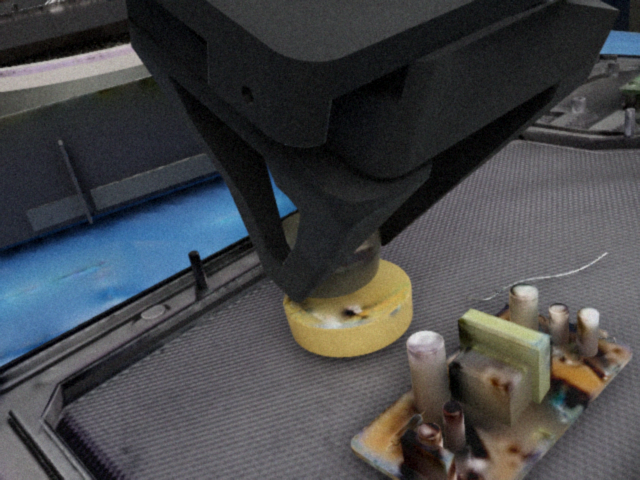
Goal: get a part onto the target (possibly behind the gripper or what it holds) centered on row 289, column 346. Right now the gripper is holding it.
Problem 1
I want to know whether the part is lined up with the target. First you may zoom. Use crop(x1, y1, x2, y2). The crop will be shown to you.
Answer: crop(230, 170, 510, 450)
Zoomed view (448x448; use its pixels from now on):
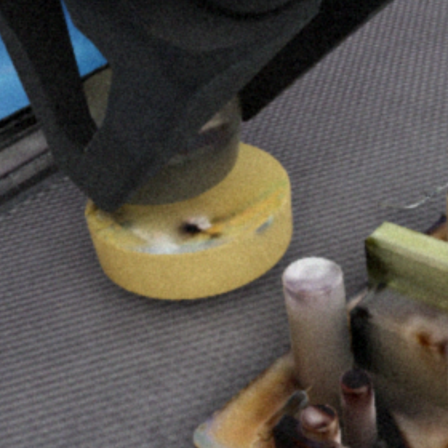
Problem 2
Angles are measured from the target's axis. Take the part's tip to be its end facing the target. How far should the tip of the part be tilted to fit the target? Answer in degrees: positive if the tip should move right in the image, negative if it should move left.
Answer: +4°
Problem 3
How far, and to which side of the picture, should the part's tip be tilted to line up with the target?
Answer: 4° to the right
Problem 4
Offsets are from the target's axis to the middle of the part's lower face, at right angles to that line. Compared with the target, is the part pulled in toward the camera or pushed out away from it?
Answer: Pushed out
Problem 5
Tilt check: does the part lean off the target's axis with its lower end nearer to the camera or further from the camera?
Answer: further
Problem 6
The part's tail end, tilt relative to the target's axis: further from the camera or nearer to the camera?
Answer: nearer
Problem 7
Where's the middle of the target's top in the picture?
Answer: [185, 191]
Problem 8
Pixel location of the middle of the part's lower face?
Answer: [155, 150]
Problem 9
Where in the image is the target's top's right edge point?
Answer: [288, 171]
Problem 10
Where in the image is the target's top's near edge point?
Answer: [198, 251]
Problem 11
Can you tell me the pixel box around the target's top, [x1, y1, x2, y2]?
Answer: [84, 137, 289, 254]
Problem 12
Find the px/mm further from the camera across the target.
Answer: 2.9
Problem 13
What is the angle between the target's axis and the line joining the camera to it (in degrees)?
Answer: 57°
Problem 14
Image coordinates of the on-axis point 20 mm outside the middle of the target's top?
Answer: [168, 99]
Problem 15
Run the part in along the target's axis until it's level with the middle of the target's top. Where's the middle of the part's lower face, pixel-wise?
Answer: [163, 192]
